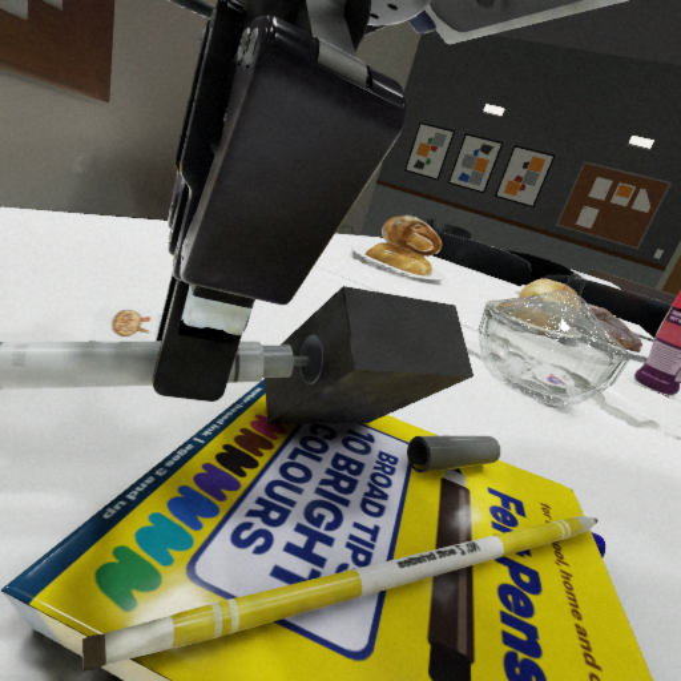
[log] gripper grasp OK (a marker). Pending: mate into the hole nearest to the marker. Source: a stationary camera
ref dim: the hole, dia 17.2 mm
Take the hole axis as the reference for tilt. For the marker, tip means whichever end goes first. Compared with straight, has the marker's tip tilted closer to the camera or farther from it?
Closer to the camera.

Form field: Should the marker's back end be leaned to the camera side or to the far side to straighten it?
The back end should be leaned 8.6° to the camera side.

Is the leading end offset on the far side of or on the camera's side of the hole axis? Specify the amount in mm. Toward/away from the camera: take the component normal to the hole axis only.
camera's side, 0.2 mm

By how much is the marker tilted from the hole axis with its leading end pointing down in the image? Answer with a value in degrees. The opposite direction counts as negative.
-4.6

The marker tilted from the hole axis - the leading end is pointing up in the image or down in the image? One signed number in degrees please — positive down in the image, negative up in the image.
-4.6
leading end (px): (309, 360)
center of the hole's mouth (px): (310, 359)
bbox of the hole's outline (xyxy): [300, 336, 322, 382]
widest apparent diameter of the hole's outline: 46 px
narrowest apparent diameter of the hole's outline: 21 px
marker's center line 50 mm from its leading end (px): (164, 363)
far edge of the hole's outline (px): (300, 358)
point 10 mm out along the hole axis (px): (286, 357)
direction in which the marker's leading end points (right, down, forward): [0.92, 0.00, 0.39]
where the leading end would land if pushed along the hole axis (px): (311, 360)
